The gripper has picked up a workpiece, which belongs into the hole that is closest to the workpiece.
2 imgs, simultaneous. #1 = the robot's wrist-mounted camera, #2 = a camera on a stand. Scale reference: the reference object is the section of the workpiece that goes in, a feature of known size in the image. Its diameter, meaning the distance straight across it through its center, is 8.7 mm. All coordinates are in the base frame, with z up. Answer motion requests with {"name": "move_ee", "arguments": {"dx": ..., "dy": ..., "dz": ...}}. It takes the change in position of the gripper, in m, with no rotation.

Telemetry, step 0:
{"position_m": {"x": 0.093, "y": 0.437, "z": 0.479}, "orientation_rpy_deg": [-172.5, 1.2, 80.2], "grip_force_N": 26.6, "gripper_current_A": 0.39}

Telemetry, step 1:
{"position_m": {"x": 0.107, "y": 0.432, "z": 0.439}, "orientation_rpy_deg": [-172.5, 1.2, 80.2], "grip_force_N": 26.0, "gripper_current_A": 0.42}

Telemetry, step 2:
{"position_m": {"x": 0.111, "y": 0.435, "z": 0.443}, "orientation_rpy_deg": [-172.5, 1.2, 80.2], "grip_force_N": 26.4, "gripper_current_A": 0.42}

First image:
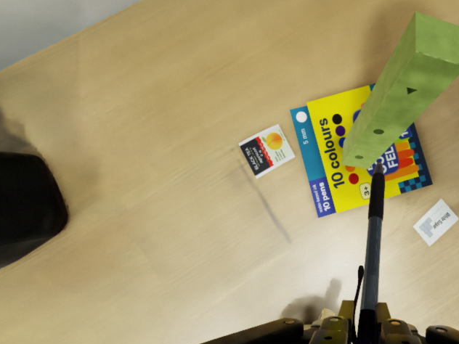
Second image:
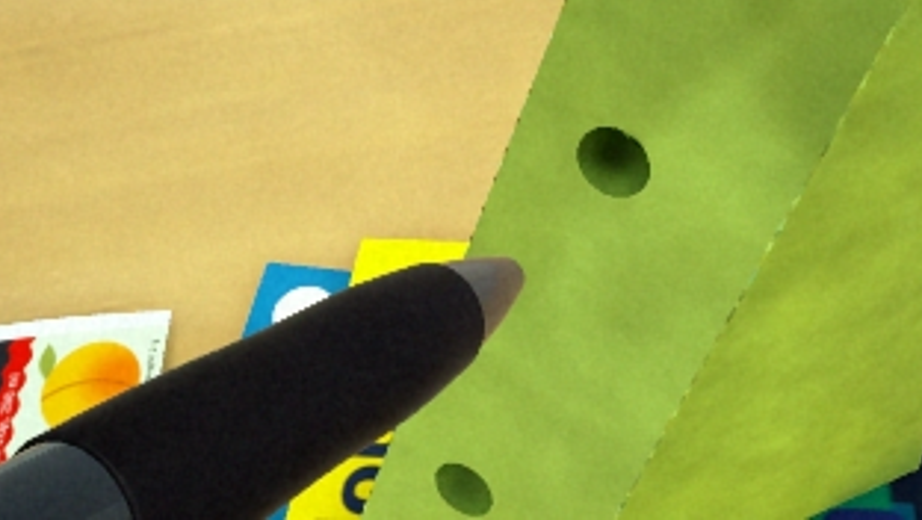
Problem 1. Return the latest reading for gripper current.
0.42 A

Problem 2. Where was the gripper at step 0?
{"x": 0.093, "y": 0.437, "z": 0.479}
